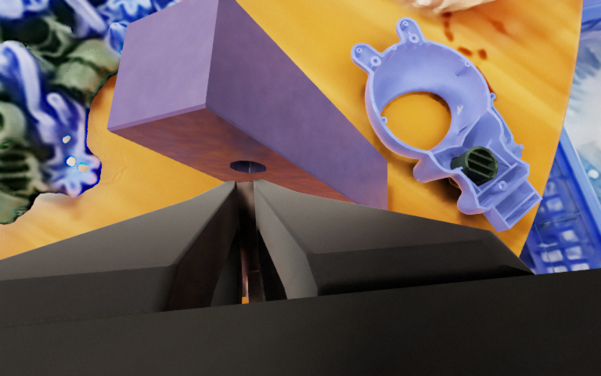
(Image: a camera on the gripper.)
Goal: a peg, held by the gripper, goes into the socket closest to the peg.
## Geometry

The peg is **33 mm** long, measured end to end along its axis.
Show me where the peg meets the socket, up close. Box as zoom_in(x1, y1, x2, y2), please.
zoom_in(160, 150, 320, 310)
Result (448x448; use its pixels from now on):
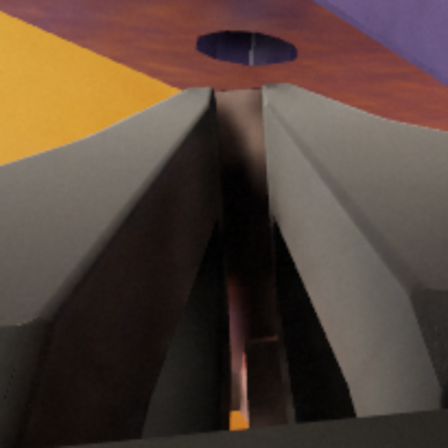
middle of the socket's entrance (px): (246, 49)
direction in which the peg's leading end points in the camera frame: [-0.06, -1.00, -0.04]
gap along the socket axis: 4.2 mm
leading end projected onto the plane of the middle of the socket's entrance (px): (242, 48)
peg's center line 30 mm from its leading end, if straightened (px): (208, 411)
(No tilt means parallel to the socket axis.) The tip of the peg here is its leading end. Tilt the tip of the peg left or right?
Right
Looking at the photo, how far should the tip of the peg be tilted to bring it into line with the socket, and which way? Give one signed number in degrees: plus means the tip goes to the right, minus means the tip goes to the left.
9°
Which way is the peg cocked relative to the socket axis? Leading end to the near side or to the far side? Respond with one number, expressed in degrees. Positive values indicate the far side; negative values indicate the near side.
-18
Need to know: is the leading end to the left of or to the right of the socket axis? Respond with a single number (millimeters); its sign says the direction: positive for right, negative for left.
-0.3
